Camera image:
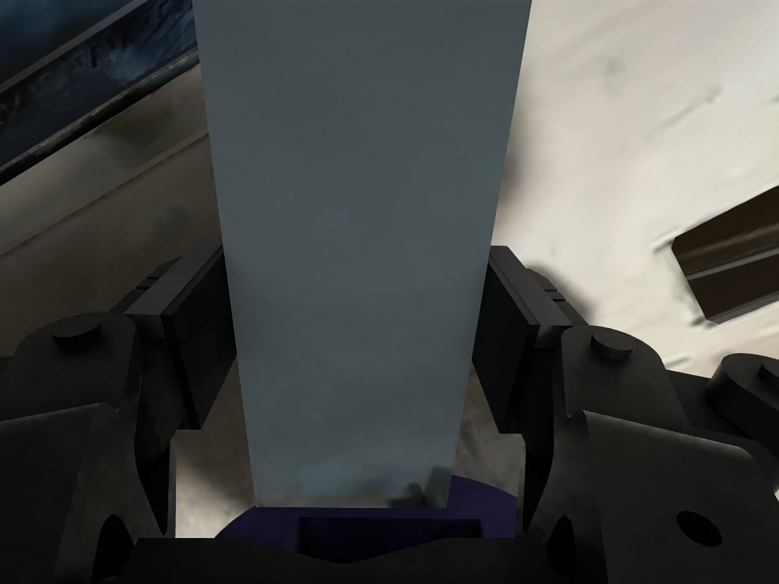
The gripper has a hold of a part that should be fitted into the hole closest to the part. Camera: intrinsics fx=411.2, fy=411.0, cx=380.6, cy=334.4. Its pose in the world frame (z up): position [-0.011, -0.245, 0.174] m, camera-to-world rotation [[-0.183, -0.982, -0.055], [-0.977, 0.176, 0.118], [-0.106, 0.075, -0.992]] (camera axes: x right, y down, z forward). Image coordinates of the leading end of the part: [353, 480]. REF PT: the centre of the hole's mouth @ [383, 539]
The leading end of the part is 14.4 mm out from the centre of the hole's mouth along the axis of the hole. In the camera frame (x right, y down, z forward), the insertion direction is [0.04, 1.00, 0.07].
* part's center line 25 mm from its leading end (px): [354, 409]
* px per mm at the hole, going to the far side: 2.1
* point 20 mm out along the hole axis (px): [380, 468]
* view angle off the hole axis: 59°
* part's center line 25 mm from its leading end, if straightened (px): [349, 394]
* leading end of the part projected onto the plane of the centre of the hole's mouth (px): [355, 528]
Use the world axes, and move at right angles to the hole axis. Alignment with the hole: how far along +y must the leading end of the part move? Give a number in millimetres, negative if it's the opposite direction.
-8.6
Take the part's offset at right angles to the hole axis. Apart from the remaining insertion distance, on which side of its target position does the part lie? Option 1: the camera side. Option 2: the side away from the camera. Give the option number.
2
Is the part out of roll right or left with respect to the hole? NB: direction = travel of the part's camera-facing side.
right
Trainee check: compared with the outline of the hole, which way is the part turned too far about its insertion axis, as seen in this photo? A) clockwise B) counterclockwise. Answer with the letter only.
B
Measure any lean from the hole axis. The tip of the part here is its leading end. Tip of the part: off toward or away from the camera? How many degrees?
Away, 23°
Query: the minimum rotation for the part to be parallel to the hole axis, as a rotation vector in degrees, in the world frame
[3, 22, 7]
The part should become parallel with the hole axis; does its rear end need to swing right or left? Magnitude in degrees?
left, 4°
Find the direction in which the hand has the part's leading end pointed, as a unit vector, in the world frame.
[-0.89, 0.26, -0.37]
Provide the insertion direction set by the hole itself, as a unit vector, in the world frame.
[-0.99, 0.14, 0.00]
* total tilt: 23°
